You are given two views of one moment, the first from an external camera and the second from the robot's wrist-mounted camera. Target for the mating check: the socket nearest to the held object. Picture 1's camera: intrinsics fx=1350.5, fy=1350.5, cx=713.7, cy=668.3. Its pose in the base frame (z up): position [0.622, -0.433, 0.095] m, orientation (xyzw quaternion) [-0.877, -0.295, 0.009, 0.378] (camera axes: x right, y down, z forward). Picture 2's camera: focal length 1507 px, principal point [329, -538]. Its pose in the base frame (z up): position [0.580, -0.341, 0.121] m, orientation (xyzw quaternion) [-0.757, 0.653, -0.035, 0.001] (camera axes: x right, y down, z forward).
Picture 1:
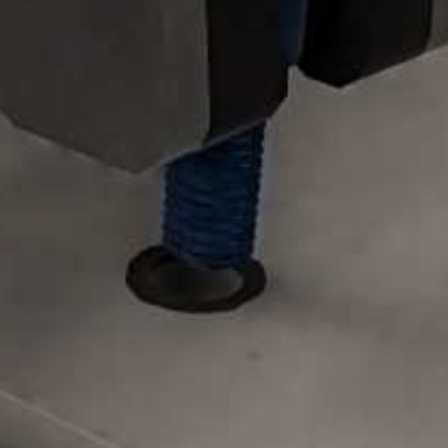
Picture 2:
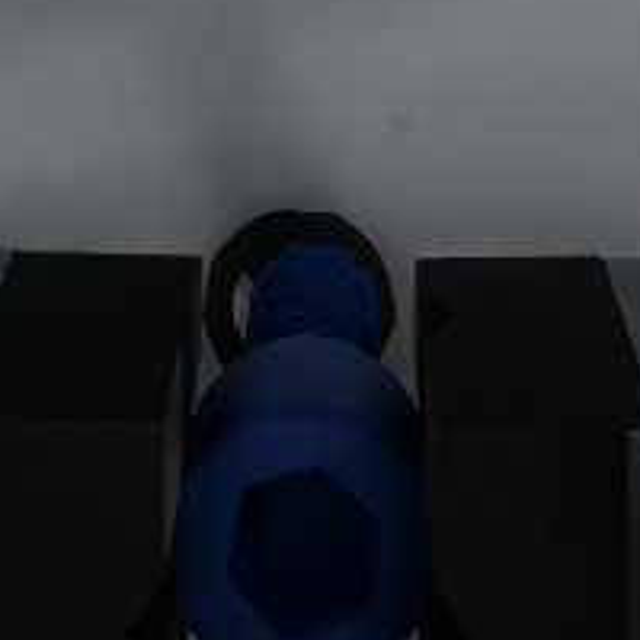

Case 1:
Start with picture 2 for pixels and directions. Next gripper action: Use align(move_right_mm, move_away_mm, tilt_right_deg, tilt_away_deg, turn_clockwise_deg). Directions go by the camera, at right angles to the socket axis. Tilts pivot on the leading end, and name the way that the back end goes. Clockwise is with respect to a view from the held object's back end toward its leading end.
align(-1.0, 2.3, 3, 6, 0)
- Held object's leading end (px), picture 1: [208, 247]
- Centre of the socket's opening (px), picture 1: [196, 275]
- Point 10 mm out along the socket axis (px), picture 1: [189, 180]
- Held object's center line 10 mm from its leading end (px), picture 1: [214, 150]
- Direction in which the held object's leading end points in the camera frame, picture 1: [-0.31, 0.66, 0.68]
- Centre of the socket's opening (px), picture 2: [298, 305]
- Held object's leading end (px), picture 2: [313, 302]
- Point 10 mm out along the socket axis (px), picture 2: [304, 389]
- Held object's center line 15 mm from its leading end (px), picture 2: [307, 415]
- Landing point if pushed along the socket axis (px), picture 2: [310, 269]
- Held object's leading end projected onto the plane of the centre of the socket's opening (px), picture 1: [211, 288]
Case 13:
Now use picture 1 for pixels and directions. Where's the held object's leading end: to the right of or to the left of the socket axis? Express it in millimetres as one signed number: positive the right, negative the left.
1
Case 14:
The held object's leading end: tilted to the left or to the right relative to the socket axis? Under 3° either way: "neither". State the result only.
Left
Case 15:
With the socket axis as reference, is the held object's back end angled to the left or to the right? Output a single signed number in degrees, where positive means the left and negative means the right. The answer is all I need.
-6
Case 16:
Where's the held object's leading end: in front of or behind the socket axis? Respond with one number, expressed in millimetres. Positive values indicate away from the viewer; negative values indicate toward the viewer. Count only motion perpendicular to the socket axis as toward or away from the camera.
-2
